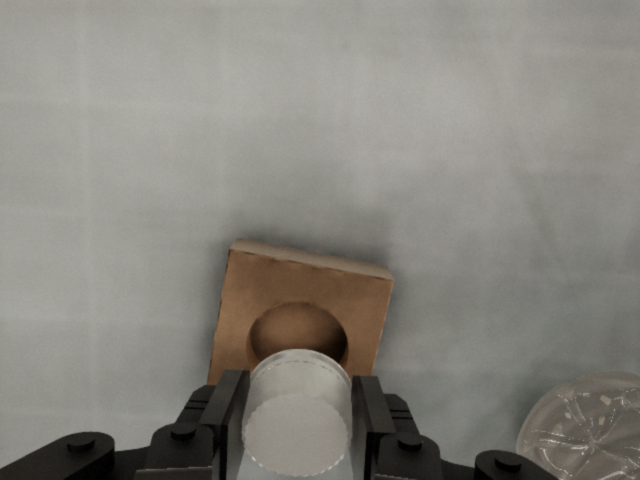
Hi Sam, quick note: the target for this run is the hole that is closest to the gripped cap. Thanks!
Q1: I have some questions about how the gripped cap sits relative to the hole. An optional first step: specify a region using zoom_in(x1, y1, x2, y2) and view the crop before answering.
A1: zoom_in(170, 200, 430, 460)
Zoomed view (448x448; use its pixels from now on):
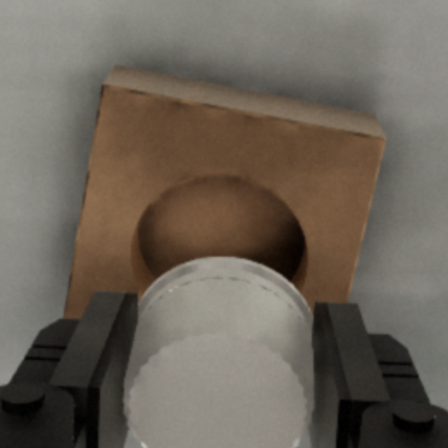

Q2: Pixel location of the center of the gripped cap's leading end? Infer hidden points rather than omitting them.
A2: (224, 338)

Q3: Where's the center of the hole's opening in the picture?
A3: (219, 258)

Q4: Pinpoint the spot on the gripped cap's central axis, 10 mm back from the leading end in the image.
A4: (221, 374)

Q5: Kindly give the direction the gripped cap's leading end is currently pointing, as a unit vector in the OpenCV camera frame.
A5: [0.01, -0.30, 0.96]

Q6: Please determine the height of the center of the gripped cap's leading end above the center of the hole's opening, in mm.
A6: 24 mm

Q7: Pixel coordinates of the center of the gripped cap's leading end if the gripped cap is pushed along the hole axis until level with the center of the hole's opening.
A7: (228, 278)

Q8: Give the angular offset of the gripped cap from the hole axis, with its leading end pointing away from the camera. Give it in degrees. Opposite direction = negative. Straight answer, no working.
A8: -5

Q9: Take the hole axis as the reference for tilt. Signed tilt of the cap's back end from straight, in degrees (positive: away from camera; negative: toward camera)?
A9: +5°

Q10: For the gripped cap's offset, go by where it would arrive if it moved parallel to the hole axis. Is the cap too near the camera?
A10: No
